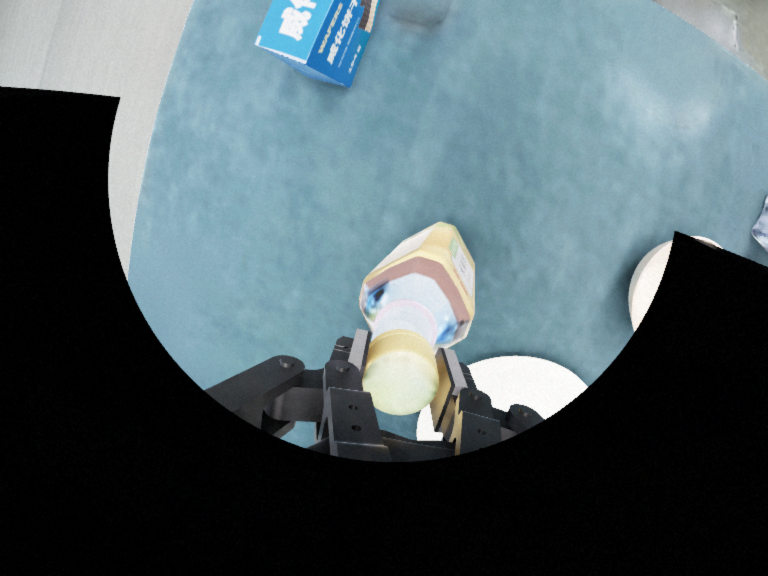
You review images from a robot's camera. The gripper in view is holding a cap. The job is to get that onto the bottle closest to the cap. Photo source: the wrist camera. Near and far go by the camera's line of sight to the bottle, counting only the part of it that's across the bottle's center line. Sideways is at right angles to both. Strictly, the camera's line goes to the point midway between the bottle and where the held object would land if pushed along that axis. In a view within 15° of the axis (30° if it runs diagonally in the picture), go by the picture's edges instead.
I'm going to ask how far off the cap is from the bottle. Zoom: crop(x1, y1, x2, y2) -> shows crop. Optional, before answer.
crop(330, 290, 470, 430)
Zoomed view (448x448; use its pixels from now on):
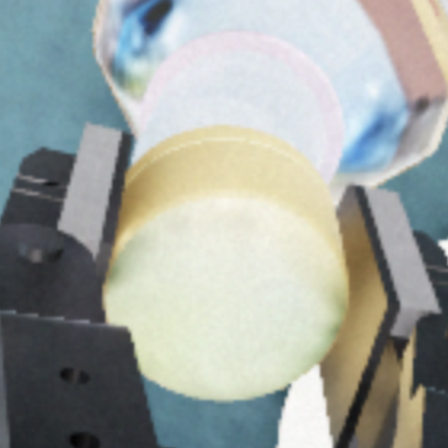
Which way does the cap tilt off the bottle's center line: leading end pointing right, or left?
Left
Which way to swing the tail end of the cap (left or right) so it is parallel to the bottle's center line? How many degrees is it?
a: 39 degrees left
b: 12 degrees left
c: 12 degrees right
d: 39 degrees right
b
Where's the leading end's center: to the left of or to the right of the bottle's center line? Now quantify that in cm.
Right, 0.35 cm
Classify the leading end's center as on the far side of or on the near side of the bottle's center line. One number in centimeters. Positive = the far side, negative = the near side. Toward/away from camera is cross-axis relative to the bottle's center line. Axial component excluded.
+0.03
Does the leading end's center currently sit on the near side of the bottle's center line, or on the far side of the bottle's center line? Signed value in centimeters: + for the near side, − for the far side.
-0.03
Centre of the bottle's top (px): (218, 180)
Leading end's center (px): (222, 228)
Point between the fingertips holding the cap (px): (225, 237)
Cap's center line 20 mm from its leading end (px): (225, 299)
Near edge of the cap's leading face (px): (266, 131)
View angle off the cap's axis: 27 degrees
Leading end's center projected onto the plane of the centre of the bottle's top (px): (238, 191)
